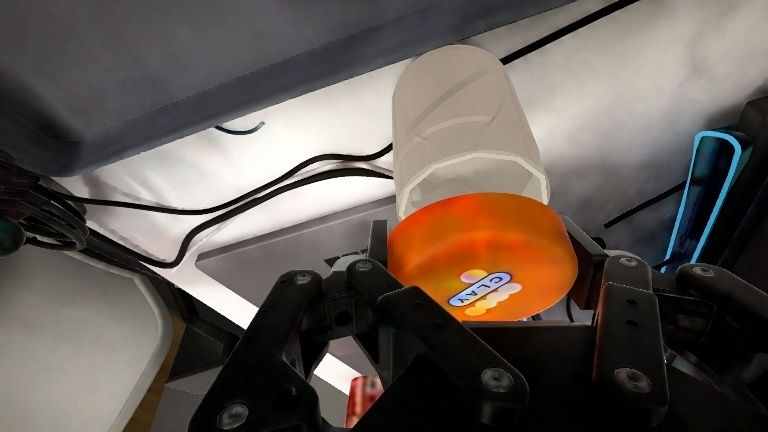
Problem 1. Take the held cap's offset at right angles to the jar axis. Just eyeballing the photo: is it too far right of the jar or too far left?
It's too far left.
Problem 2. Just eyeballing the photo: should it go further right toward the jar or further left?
It should go further right.
